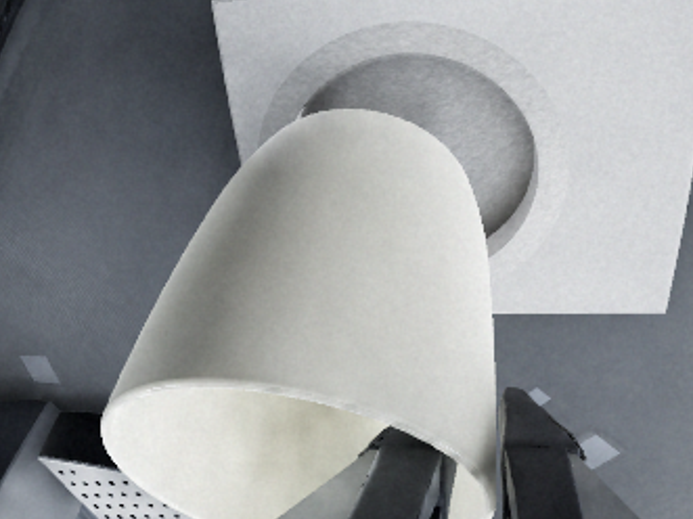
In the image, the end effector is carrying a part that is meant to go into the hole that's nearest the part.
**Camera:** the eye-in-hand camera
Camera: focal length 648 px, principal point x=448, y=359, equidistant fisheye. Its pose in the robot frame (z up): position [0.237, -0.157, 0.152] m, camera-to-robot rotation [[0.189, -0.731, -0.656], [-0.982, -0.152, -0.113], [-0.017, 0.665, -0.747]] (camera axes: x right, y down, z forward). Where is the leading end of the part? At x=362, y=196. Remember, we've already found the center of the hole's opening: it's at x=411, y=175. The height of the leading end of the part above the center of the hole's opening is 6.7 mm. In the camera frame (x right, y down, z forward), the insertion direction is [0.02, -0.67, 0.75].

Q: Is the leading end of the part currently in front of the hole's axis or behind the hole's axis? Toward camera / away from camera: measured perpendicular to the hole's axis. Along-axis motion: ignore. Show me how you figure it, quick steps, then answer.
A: Leading end at x=362, y=196, hole at x=411, y=175
Gap along the axis ≈ 6.7 mm
Pushed straight in, it lands at x=365, y=185
Its miss has a component of 19.4 px away from the viewer
Scale that way ≈ 3.16 px/mm
Offset = 19.4 / 3.16 = 6.1 mm
Answer: Behind
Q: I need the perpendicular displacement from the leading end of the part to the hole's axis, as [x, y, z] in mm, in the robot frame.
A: [5.5, -12.2, 0.0]
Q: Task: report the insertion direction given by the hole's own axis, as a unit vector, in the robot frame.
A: [0.00, 0.00, -1.00]
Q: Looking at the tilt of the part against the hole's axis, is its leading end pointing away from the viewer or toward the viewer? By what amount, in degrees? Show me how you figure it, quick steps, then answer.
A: If it were straight, the part would be seen about 28° from end-on
It's seen about 42° from end-on
Its tail end leans 42 - 28 = 14° away from the viewer, so its leading end points toward the viewer
Answer: 14° toward
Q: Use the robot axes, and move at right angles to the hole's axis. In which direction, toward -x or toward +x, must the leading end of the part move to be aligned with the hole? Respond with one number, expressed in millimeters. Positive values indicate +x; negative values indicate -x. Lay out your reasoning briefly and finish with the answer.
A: Move to the right ≈ 11.9 mm, along [-0.05, -1.00, 0.00]
Move away from the viewer ≈ -6.1 mm, along [-1.00, 0.05, 0.00]
x: 11.9 × -0.05 + -6.1 × -1.0 = 5.5 mm
Answer: 5.5
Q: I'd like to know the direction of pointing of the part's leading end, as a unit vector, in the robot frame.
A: [0.24, -0.02, -0.97]
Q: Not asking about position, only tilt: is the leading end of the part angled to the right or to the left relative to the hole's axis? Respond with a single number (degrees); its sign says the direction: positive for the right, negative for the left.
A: 0
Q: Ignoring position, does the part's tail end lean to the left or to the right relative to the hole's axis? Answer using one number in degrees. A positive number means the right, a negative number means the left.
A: 0
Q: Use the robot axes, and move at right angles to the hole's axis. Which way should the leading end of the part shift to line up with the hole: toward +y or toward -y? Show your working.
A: Move to the right ≈ 11.9 mm, along [-0.05, -1.00, 0.00]
Move away from the viewer ≈ -6.1 mm, along [-1.00, 0.05, 0.00]
y: 11.9 × -1.0 + -6.1 × 0.05 = -12.2 mm
Answer: -y
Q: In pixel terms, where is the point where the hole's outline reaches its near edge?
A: x=441, y=56
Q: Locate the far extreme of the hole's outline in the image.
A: x=387, y=276
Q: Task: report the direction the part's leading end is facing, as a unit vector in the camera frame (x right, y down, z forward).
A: [0.08, -0.82, 0.57]
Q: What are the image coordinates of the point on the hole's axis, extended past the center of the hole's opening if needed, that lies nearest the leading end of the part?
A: x=409, y=186
